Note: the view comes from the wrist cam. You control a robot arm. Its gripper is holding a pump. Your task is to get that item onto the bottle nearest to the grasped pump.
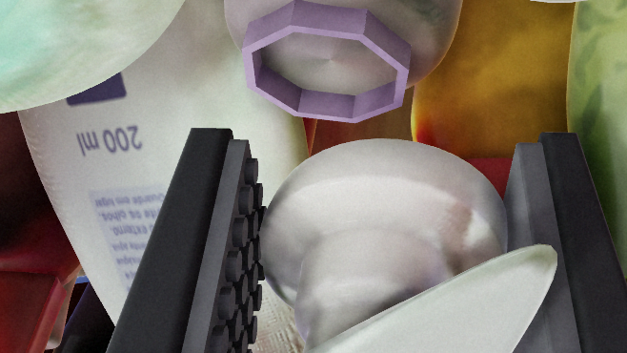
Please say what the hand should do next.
Tilt the pump's tail end 20 deg farther from the camera, pivoting on its leading end. Shift the pump 12 mm left and 3 mm farther from the camera. Then push it straight on.
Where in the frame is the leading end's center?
(391, 222)
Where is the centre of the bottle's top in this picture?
(325, 78)
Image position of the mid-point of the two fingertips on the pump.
(387, 194)
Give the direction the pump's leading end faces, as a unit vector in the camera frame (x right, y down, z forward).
[0.01, -0.58, 0.82]
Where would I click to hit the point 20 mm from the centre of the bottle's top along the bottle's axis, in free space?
(304, 198)
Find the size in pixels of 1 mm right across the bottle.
6.6
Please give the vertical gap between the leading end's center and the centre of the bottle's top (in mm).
23 mm
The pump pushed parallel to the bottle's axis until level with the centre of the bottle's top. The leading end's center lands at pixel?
(405, 78)
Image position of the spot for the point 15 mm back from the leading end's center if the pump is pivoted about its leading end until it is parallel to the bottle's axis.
(379, 339)
